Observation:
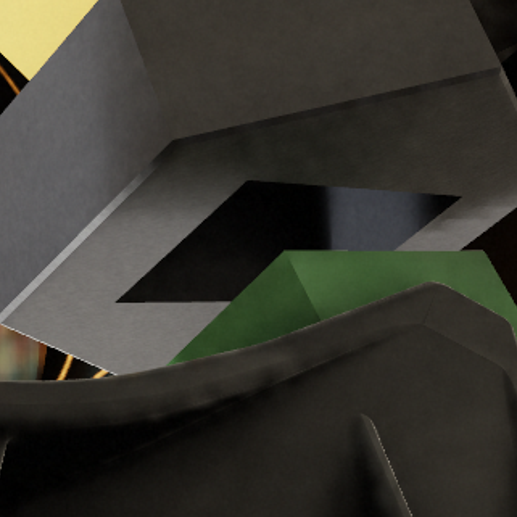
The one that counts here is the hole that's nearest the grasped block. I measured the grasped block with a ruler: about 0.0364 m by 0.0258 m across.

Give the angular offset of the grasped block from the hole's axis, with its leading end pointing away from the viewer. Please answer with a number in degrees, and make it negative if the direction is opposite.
1

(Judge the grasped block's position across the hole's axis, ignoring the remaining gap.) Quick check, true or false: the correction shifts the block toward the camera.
False

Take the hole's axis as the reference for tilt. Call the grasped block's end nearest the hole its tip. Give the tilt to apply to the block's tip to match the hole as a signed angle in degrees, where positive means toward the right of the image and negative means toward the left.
+5°

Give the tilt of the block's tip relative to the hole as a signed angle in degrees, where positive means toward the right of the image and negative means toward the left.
-5°

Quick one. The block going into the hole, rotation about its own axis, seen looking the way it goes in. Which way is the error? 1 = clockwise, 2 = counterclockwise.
1

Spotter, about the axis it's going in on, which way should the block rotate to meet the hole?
Counterclockwise

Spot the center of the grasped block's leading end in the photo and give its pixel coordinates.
[324, 312]

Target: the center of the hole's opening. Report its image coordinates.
[293, 248]

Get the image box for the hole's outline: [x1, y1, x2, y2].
[114, 180, 463, 302]

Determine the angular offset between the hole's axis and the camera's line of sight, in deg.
68 degrees

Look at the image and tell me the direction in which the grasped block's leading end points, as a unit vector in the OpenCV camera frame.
[-0.43, -0.81, 0.39]

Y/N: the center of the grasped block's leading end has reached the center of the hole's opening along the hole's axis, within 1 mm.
No

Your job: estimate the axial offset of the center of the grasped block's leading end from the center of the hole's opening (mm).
14.6 mm

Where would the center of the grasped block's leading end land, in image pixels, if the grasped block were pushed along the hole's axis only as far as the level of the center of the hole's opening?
[282, 209]
